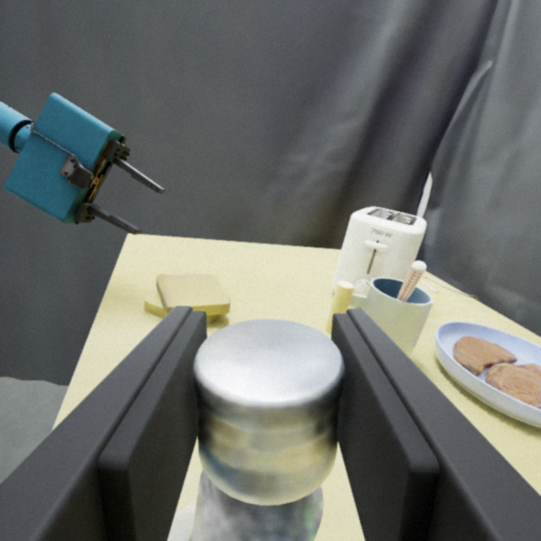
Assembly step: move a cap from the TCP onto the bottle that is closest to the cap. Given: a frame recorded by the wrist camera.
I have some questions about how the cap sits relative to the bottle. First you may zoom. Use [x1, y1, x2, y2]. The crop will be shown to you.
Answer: [70, 241, 370, 541]
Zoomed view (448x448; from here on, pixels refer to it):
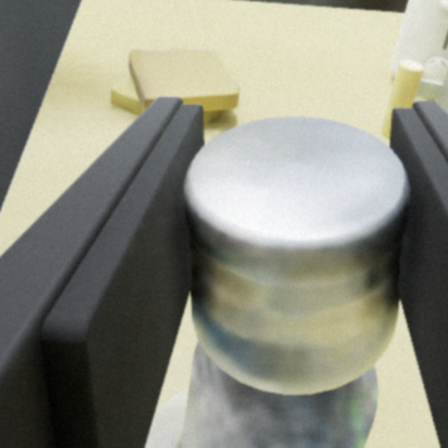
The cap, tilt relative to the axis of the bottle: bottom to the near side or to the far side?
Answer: near side
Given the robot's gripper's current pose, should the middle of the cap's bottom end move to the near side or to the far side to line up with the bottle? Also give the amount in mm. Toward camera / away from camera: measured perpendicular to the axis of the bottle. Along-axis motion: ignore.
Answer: near side, 3.0 mm
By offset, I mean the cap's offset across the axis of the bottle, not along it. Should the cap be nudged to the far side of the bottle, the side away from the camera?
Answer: No
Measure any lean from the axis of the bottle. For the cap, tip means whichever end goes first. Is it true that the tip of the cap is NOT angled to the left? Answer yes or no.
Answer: yes
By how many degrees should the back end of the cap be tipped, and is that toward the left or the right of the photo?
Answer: 9°, toward the right.
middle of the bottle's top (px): [286, 366]
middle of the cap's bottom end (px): [294, 299]
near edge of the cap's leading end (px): [269, 399]
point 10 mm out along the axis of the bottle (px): [297, 318]
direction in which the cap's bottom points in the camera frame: [-0.02, 0.95, 0.30]
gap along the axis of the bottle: 9.8 mm
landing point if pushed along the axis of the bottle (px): [284, 345]
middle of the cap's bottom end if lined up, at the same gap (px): [297, 319]
